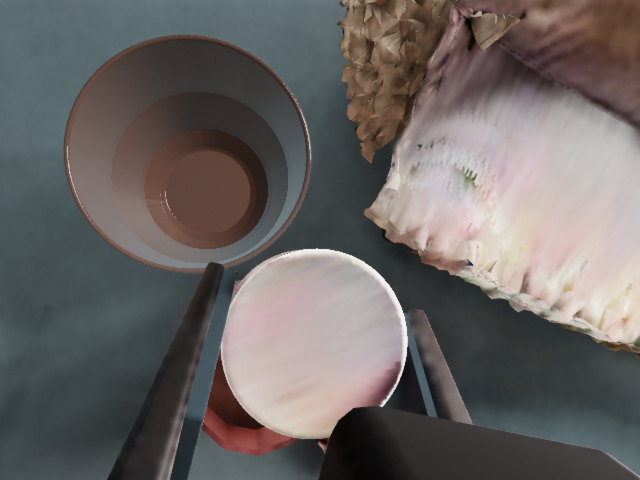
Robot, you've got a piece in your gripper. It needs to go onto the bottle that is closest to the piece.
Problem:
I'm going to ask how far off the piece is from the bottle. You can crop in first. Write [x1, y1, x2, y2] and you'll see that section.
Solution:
[140, 110, 500, 470]
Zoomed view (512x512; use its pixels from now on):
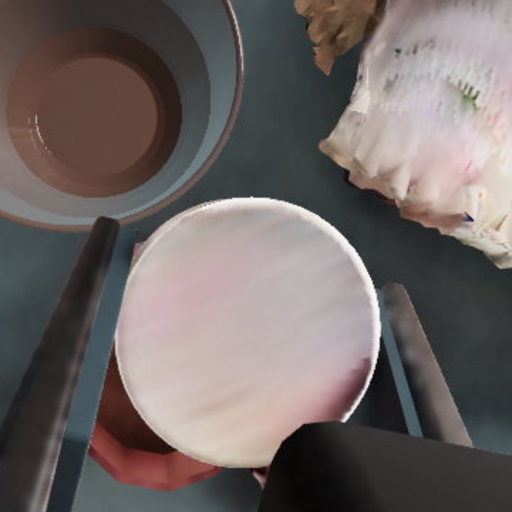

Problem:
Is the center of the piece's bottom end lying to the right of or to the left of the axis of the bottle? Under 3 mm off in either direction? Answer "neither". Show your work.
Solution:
Leading end at [235, 313], bottle at [168, 393]
Gap along the axis ≈ 6.3 mm
Pushed straight on, it lands at [230, 308]
Its miss has a component of 61.9 px right
Scale that way ≈ 5.41 px/mm
Offset = 61.9 / 5.41 = 11.4 mm
Answer: Right

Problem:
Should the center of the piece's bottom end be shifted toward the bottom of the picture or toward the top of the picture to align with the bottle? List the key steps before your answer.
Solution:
Leading end at [235, 313], bottle at [168, 393]
Gap along the axis ≈ 6.3 mm
Pushed straight on, it lands at [230, 308]
Its miss has a component of 82.5 px toward the top of the picture
Scale that way ≈ 5.46 px/mm
Offset = 82.5 / 5.46 = 15.1 mm
Answer: Down
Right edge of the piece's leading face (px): [346, 310]
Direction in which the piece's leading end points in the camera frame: [-0.17, 0.03, 0.98]
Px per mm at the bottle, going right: 5.5
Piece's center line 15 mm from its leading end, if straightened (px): [248, 327]
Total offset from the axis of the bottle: 19.0 mm
